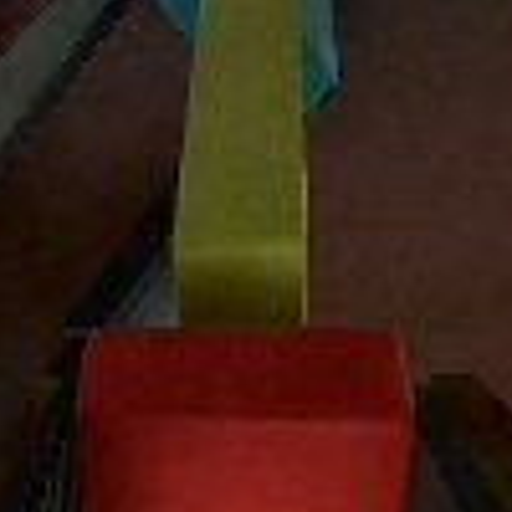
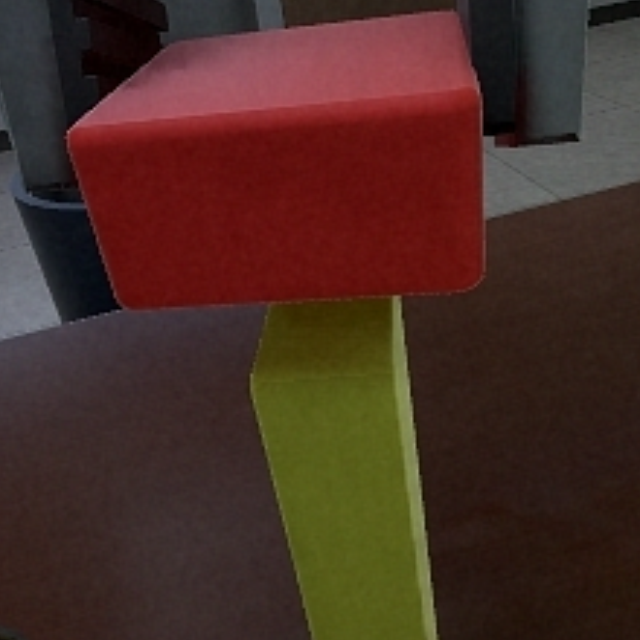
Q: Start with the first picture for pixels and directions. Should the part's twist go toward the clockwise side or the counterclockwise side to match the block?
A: counterclockwise
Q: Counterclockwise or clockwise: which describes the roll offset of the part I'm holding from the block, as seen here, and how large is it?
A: Clockwise, 1.9°.
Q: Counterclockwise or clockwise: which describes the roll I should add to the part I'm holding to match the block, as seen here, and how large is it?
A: Counterclockwise, 1.9°.
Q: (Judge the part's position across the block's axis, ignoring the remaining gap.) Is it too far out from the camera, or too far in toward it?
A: Too far out from the camera, 3.4 mm.
